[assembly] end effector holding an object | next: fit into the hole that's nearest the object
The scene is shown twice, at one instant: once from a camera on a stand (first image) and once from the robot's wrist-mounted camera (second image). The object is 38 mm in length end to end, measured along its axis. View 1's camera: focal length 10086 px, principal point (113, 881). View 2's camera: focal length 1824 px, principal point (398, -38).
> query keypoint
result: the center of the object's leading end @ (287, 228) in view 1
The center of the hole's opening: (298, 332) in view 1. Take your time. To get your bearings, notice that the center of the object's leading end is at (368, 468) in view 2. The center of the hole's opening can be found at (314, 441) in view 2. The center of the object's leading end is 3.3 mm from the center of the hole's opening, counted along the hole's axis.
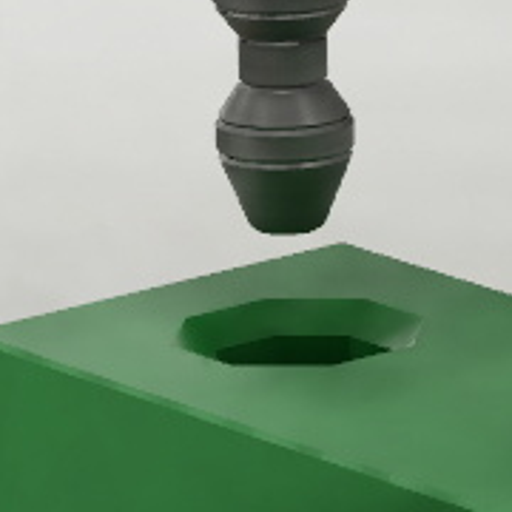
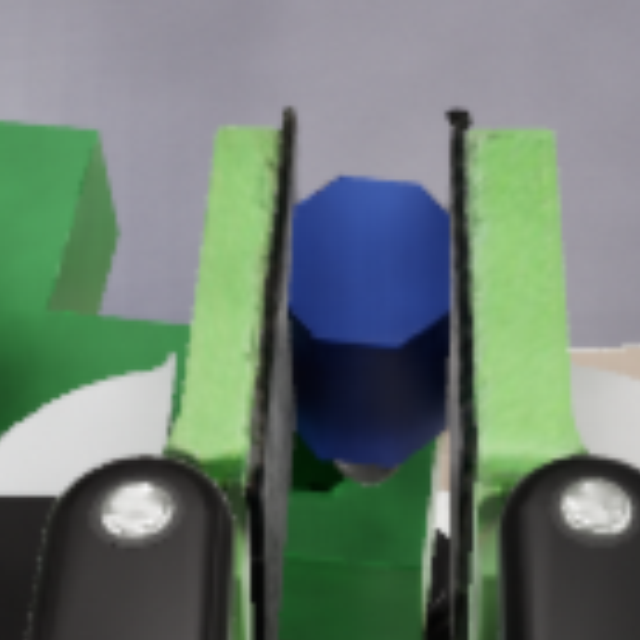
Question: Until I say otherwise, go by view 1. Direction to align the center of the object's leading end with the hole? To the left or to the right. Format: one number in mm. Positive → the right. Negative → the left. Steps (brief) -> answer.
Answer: Bottom at (287, 228), hole at (298, 332)
Gap along the axis ≈ 3.3 mm
Pushed straight in, it lands at (290, 293)
Its miss has a component of 6.5 px to the left
Scale that way ≈ 20.07 px/mm
Offset = 6.5 / 20.07 = 0.3 mm
Final answer: 0.3

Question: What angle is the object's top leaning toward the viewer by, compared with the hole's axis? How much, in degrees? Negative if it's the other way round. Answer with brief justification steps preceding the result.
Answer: If it were straight, the object would be seen about 75° from end-on
It's seen about 77° from end-on
Its top leans 77 - 75 = 2° away from the viewer, so its bottom points toward the viewer
Final answer: -2

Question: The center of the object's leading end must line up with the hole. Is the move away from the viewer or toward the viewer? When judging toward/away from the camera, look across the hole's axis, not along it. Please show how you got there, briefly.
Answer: View 1: bottom at (287, 228), hole at (298, 332)
View 2: bottom at (368, 468), hole at (314, 441)
Let g be the gap along the axis, d the offset away from view 1's camera, and s the offset to the right in view 1
s ≈ -0.3 mm
In view 1 it looks 5.2 mm out along the axis: 0.96 g + 0.28 d = 5.2
In view 2 it looks -3.0 mm out along the axis: 0.48 g - 0.66 d - 0.58 s = -3.0
Solving: g = 3.3 mm, d = 7.2 mm
Final answer: Toward

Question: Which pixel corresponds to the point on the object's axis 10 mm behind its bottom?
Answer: (282, 32)

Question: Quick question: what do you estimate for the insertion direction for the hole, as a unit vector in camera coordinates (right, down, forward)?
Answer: [0.04, 0.94, 0.33]

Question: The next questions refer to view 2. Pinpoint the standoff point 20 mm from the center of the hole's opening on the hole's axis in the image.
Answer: (306, 334)

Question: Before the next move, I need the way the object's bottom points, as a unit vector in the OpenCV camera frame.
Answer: [-0.01, 0.66, 0.75]

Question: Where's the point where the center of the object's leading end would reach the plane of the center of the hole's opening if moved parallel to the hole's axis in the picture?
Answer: (368, 485)
